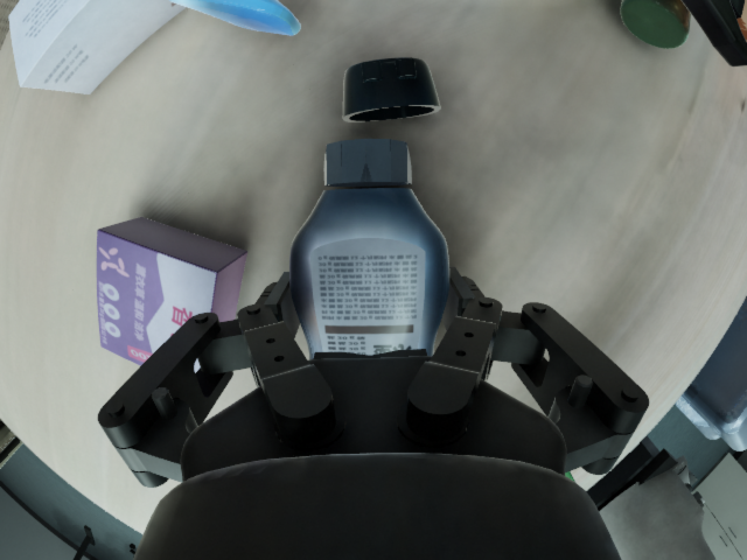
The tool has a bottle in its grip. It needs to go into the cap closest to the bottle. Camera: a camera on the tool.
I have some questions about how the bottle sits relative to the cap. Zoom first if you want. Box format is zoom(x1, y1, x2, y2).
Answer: zoom(160, 20, 550, 410)
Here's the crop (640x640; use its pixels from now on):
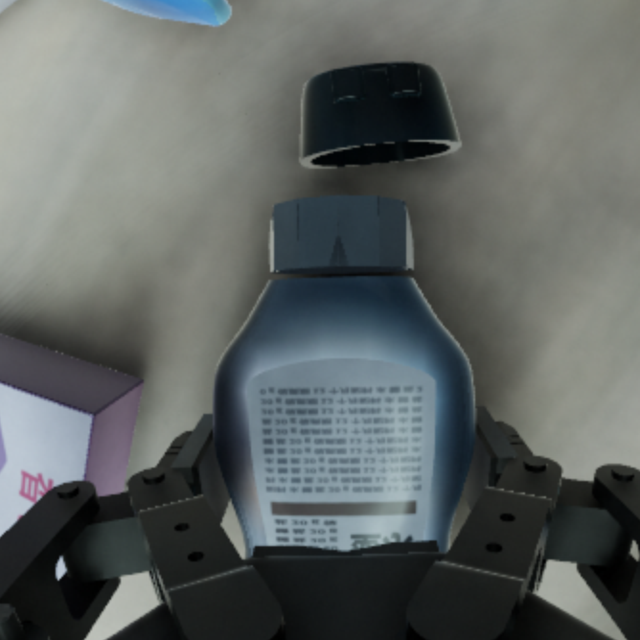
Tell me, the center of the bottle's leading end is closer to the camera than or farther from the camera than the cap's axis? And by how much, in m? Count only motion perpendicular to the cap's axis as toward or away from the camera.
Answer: Hard to tell from this view: somewhere between 0.0040 m closer and 0.0110 m farther. I'd look again from closer, or from another side.
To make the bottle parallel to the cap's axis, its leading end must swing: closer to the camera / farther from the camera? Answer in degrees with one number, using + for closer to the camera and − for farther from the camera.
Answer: +7
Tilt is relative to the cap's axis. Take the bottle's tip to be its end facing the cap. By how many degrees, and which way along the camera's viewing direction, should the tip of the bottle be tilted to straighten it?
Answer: 7° toward the camera
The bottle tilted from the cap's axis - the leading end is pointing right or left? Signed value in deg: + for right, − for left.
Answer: +6
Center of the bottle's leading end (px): [339, 207]
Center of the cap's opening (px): [380, 154]
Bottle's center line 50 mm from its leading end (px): [343, 405]
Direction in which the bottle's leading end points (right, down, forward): [-0.02, -0.97, -0.23]
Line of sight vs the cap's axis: 82 degrees
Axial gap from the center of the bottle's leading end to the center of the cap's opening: 0.0122 m
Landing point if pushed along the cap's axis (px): [333, 159]
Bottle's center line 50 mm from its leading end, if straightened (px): [363, 398]
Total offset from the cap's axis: 0.0114 m
